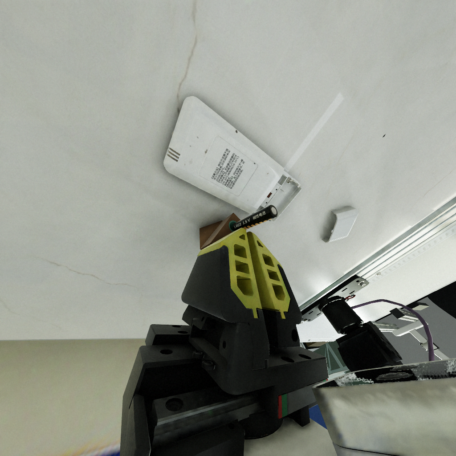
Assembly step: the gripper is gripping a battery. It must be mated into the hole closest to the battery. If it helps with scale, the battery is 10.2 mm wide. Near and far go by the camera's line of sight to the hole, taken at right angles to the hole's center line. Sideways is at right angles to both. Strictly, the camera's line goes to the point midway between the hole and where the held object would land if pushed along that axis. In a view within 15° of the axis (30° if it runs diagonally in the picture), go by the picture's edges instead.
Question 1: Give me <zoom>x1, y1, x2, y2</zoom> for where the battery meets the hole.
<zoom>190, 180, 290, 280</zoom>
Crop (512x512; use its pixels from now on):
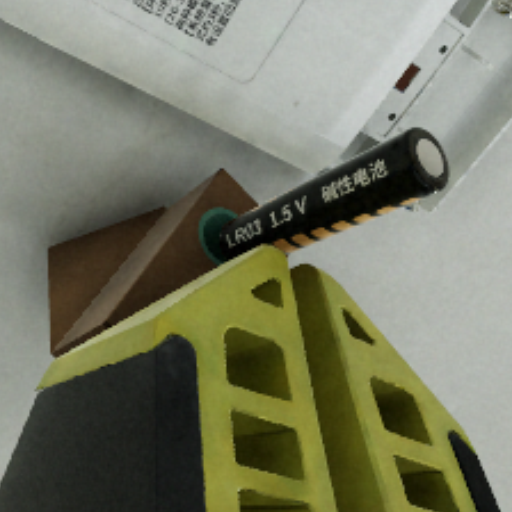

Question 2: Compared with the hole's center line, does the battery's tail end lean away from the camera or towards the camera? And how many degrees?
1 degree away

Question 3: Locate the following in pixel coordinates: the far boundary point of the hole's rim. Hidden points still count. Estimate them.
(243, 228)

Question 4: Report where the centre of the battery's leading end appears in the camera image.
(235, 247)

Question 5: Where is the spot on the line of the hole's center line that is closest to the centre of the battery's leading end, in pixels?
(237, 232)

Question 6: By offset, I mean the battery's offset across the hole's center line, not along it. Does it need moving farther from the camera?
Yes.

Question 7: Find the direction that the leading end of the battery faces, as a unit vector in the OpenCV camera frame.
[-0.58, 0.29, 0.76]

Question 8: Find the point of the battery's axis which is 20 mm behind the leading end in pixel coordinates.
(308, 213)

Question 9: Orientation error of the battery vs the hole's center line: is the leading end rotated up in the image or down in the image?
up

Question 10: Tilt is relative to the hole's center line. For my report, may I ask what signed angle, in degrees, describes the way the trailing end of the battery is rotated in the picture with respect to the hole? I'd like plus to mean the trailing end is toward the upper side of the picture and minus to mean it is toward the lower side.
-4°

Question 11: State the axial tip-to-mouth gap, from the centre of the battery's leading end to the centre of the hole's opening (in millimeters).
3.6

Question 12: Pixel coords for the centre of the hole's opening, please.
(226, 238)

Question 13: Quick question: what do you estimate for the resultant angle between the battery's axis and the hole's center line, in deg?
4
